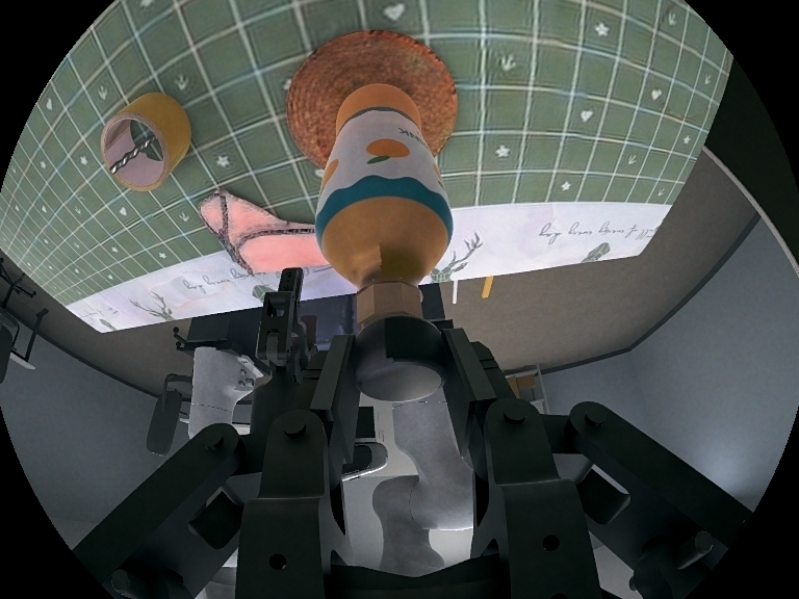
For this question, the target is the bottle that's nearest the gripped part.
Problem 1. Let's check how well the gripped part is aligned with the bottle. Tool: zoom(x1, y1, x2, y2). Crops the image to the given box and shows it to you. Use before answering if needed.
zoom(330, 280, 460, 410)
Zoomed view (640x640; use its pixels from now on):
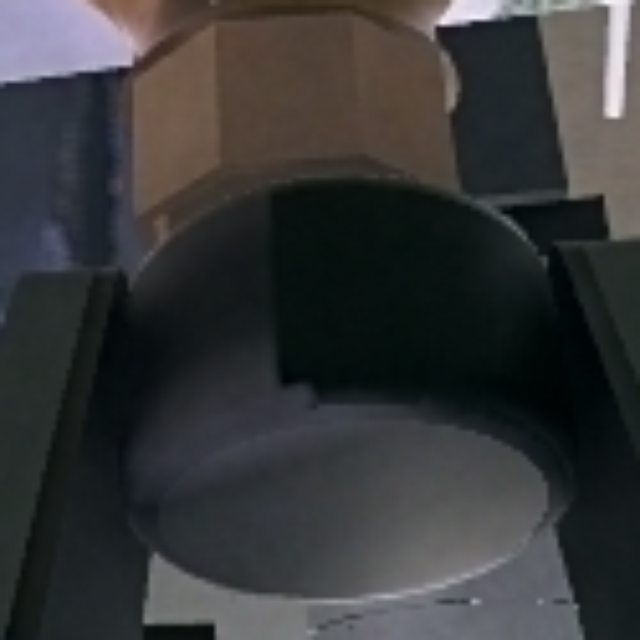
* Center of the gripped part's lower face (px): x=337, y=298
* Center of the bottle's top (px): x=297, y=240
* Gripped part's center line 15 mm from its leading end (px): x=351, y=483
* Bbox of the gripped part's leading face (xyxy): [130, 159, 543, 408]
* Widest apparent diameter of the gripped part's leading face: 414 px
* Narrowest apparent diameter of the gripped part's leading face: 249 px
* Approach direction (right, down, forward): [-0.08, -0.84, 0.53]
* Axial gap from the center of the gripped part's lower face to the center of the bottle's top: 5 mm
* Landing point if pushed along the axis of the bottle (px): x=332, y=237
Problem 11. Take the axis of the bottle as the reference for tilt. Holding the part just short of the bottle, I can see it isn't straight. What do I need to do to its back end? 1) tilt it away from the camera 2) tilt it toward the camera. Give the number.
1
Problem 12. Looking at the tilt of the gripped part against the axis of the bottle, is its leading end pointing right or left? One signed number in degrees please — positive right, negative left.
+0.5
